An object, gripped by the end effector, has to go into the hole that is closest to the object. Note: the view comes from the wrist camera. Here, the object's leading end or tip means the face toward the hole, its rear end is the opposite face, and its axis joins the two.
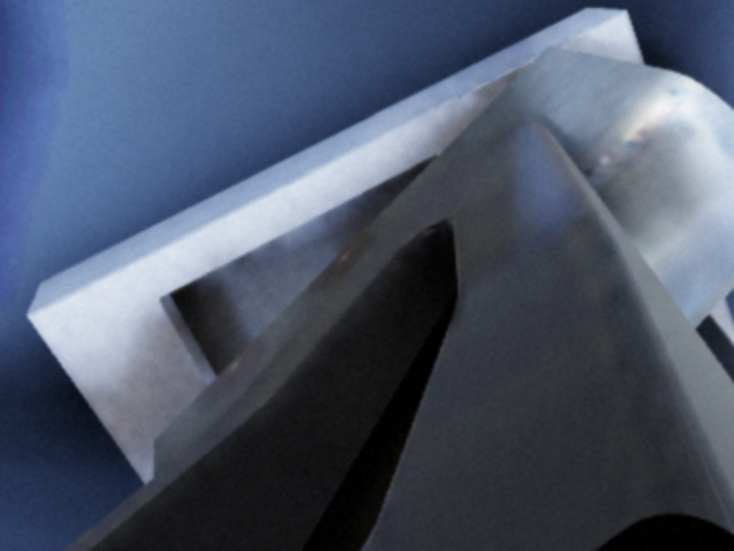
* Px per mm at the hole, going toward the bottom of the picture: 6.4
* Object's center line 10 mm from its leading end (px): (431, 327)
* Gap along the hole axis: 26 mm
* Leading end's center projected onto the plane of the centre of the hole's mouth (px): (363, 235)
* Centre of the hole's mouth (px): (393, 254)

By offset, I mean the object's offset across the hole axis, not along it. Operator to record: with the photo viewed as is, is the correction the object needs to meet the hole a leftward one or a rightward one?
Rightward

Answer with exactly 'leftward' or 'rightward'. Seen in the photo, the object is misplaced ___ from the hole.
leftward
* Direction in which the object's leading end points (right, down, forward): [-0.31, -0.26, 0.92]
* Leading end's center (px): (408, 295)

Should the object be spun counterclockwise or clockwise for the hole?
Clockwise

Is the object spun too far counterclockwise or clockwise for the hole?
Counterclockwise

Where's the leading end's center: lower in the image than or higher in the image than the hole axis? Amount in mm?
3 mm higher

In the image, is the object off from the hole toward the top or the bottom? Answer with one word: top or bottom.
top
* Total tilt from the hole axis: 0.9°
